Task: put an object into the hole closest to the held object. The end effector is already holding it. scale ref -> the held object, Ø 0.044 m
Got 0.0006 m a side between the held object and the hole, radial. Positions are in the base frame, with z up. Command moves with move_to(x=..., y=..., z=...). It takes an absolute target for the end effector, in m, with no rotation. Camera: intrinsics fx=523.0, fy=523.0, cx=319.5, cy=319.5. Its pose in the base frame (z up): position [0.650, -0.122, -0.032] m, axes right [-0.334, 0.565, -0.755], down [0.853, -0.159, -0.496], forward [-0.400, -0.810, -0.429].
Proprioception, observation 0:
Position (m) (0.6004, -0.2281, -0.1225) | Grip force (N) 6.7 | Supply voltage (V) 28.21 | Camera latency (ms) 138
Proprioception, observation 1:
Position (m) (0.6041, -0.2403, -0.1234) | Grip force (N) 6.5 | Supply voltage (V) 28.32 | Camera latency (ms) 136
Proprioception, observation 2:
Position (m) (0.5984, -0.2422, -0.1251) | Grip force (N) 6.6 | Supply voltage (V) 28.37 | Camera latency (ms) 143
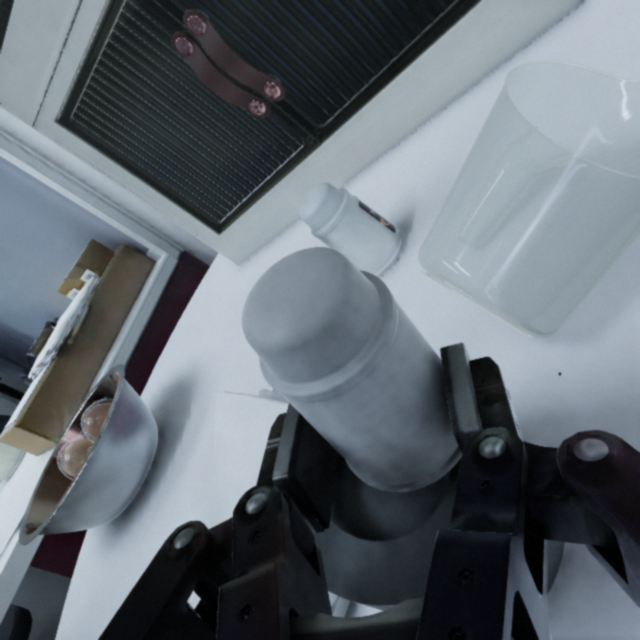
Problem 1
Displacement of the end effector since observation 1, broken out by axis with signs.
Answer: (-0.0057, -0.0019, -0.0017)

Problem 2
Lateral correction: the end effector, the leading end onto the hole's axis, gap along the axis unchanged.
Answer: move_to(x=0.6119, y=-0.2477, z=-0.1226)
